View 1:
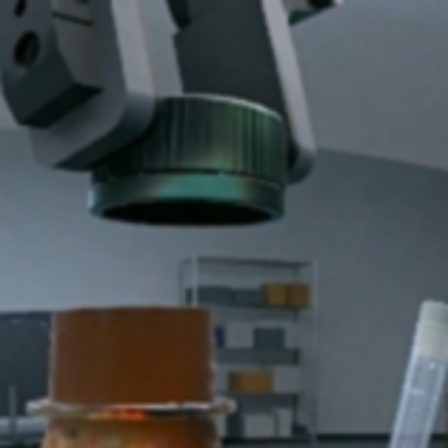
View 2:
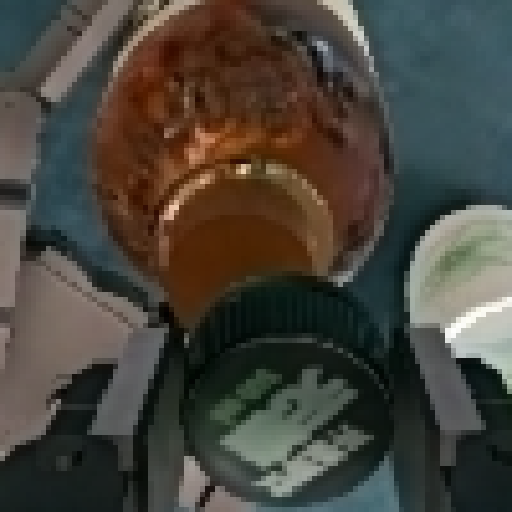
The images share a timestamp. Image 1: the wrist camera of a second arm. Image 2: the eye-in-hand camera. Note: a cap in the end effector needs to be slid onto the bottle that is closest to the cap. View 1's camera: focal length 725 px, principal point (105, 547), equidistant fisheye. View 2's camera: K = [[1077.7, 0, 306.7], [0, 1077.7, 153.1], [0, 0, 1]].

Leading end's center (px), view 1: (187, 214)
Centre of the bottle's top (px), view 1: (133, 311)
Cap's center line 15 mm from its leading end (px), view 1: (186, 125)
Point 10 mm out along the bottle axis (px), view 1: (131, 248)
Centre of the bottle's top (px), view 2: (240, 283)
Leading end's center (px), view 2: (286, 359)
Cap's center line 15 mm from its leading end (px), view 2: (286, 421)
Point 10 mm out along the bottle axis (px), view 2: (238, 313)
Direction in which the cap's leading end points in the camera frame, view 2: [-0.02, -0.40, 0.92]
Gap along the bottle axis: 15.8 mm
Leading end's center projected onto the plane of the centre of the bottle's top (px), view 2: (286, 308)
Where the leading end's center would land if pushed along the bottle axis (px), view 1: (188, 311)
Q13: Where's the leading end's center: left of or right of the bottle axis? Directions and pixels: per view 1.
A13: Right
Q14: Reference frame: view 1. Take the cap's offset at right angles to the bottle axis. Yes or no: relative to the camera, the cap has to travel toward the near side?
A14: Yes
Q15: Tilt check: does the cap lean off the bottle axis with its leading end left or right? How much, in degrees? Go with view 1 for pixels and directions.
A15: Left, 1°
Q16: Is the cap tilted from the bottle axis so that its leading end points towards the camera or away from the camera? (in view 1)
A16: Away
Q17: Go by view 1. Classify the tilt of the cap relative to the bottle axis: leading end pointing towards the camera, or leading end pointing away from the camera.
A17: Away
